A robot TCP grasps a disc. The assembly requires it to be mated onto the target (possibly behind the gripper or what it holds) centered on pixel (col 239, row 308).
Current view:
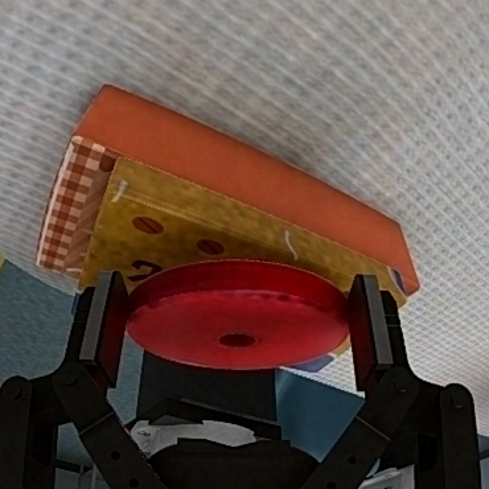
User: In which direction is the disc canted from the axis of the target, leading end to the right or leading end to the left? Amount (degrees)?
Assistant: right, 1 degree
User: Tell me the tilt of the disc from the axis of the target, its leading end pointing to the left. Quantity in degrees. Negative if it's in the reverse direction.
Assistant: -1
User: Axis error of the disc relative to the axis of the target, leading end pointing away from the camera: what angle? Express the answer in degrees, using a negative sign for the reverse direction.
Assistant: -11
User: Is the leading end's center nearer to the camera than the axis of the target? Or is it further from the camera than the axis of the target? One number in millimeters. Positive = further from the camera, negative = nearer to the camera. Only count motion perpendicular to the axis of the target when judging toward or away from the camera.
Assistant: -18
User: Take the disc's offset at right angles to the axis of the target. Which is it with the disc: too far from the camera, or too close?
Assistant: Too close to the camera, 18 mm.
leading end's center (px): (237, 312)
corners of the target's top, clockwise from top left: (107, 188), (417, 296), (314, 375), (70, 317)
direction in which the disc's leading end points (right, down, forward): [0.02, -0.89, 0.46]
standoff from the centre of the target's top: 14 mm
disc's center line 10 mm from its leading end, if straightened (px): (237, 331)
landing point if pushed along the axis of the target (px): (237, 285)
